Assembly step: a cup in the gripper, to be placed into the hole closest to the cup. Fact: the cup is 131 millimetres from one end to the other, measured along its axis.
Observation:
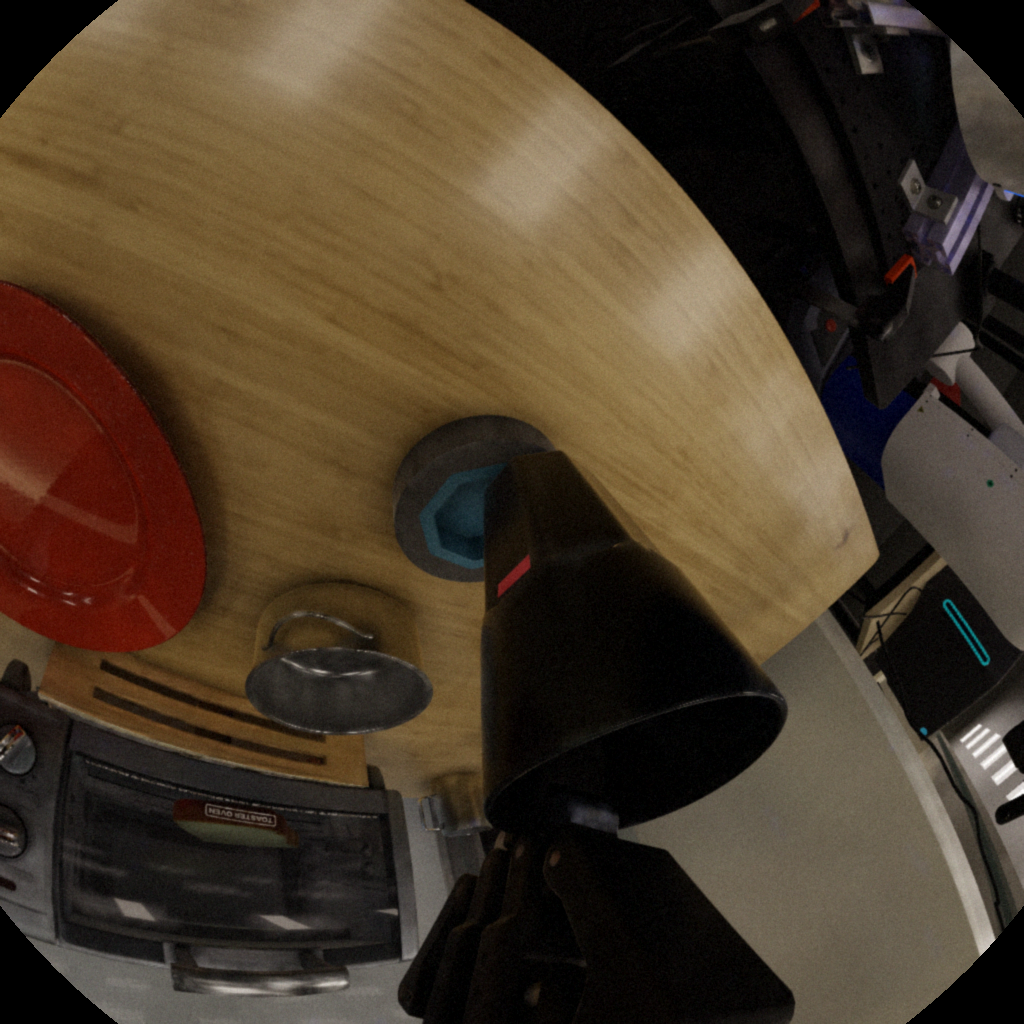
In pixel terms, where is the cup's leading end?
(540, 502)

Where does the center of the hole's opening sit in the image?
(488, 520)

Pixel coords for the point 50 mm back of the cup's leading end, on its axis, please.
(568, 574)

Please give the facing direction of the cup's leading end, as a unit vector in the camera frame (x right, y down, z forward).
[-0.15, -0.53, 0.84]

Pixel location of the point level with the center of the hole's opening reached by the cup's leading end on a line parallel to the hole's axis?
(528, 476)

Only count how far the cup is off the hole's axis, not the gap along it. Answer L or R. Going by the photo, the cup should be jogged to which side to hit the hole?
L

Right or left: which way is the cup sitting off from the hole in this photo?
right

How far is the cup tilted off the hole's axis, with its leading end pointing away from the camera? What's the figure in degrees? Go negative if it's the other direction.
10.0

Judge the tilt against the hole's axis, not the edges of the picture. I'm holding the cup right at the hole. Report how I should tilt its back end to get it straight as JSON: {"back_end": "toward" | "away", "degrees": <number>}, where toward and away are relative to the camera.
{"back_end": "away", "degrees": 10.0}

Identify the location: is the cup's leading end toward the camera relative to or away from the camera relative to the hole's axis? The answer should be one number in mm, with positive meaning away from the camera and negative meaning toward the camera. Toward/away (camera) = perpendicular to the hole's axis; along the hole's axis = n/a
-17.4

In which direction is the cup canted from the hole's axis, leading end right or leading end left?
right
